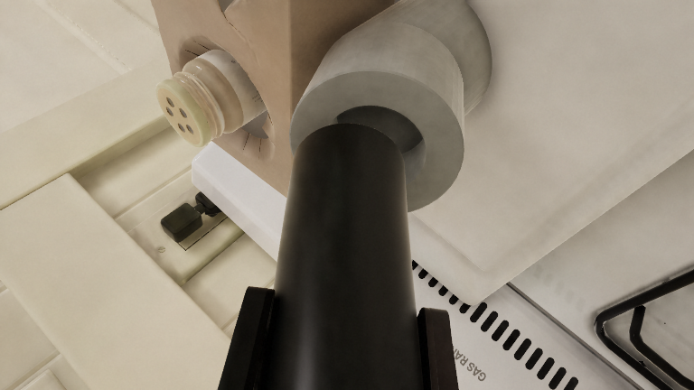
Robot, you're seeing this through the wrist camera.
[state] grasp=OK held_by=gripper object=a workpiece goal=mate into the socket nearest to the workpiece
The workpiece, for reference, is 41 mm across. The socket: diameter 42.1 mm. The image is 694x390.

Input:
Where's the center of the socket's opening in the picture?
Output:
x=373, y=151
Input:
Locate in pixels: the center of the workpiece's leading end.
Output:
x=348, y=168
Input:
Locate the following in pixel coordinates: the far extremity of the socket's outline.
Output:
x=361, y=189
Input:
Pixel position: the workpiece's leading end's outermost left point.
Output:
x=293, y=158
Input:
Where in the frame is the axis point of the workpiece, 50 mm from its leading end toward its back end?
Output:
x=343, y=280
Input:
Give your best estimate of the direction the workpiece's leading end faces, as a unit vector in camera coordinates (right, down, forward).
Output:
[0.03, -0.68, 0.73]
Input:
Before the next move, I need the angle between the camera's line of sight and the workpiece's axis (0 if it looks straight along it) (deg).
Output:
39 deg
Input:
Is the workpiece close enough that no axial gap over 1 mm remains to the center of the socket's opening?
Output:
no
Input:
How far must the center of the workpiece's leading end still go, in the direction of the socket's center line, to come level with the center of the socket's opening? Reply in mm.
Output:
18.8 mm
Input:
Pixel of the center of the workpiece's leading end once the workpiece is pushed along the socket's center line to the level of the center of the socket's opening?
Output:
x=357, y=140
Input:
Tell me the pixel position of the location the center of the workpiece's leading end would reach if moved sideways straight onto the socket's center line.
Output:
x=365, y=180
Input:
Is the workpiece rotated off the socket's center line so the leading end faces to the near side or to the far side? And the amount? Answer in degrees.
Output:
0 deg
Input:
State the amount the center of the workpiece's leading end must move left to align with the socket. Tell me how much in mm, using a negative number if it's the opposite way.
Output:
-7.4
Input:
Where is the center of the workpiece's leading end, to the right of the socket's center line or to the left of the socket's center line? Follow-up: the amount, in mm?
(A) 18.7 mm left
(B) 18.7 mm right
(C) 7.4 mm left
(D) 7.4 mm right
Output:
C
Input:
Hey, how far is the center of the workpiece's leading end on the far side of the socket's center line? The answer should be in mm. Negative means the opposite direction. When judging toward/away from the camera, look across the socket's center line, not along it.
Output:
-3.2
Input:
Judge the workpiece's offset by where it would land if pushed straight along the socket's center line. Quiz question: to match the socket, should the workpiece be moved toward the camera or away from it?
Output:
Away from it
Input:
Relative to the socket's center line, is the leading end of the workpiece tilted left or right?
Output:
left
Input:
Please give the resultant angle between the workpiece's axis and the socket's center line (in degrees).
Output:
9 deg
